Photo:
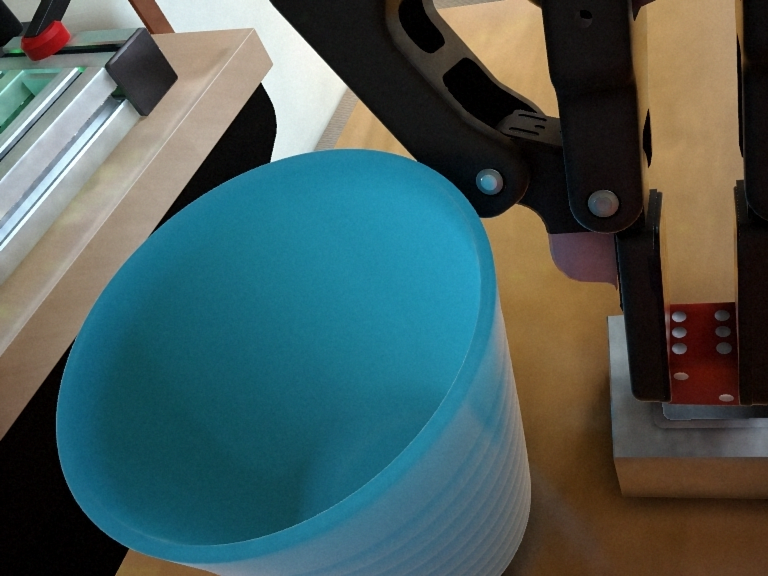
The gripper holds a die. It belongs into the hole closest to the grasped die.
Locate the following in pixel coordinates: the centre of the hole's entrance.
[712, 373]
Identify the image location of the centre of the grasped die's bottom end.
[704, 375]
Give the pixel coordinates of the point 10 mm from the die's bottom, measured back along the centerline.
[702, 347]
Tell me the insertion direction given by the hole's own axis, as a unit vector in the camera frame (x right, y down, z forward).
[0.34, 0.59, 0.73]
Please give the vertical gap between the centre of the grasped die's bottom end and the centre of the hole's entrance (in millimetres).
3.5
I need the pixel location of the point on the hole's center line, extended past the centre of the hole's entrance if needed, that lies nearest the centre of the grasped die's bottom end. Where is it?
[713, 365]
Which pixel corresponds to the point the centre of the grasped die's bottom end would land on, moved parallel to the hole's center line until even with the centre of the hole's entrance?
[704, 383]
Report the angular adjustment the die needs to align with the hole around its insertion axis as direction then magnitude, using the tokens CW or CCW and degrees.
CCW 5
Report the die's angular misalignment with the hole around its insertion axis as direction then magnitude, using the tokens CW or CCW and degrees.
CW 5
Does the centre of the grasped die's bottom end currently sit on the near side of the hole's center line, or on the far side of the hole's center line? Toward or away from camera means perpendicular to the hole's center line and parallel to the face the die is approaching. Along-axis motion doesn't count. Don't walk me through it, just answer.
near side
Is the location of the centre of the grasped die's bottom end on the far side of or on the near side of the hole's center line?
near side
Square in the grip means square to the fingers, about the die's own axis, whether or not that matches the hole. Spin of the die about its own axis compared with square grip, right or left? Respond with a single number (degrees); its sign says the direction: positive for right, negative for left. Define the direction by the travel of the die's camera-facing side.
+1
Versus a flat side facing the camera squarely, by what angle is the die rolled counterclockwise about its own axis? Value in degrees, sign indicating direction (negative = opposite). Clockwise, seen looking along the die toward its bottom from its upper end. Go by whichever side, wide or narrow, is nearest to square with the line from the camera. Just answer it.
-2
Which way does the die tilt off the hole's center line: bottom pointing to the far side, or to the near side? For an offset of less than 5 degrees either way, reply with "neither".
neither
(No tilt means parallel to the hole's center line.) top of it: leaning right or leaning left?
left
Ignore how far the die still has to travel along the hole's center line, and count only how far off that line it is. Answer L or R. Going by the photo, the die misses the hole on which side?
L
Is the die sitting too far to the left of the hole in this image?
Yes
